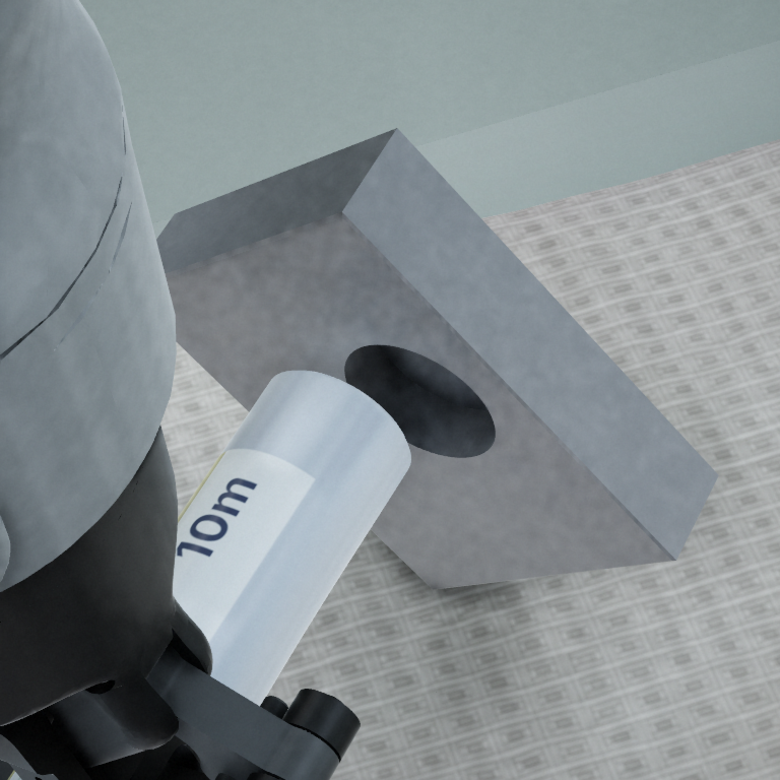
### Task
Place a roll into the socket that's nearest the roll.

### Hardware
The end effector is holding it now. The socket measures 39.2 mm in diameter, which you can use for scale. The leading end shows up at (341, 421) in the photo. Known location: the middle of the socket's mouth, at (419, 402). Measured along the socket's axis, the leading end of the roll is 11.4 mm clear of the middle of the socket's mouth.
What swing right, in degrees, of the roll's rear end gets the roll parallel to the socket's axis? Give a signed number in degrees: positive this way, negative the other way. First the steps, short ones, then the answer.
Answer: Leading end at (341, 421)
50 mm back along its center line: (233, 589)
If it were straight, that would be at (237, 591)
The difference has a component of 3.7 px left
At about 4.53 px/mm, that's 3.7 / 4.53 = 0.8 mm
Its rear end leans asin(0.8 / 50) = 1° that way, so its leading end points right
=> 1
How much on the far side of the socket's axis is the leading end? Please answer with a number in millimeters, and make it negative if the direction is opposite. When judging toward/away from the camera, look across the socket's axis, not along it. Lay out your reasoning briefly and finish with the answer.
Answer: Leading end at (341, 421), socket at (419, 402)
Gap along the axis ≈ 11.4 mm
Pushed straight in, it lands at (364, 384)
Its miss has a component of 13.5 px away from the camera
Scale that way ≈ 2.12 px/mm
Offset = 13.5 / 2.12 = 6.4 mm
=> 6.4
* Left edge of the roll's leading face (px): (272, 378)
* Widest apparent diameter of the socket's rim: 169 px
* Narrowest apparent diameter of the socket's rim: 84 px
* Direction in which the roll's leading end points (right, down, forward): [0.47, -0.74, 0.49]
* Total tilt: 1 deg
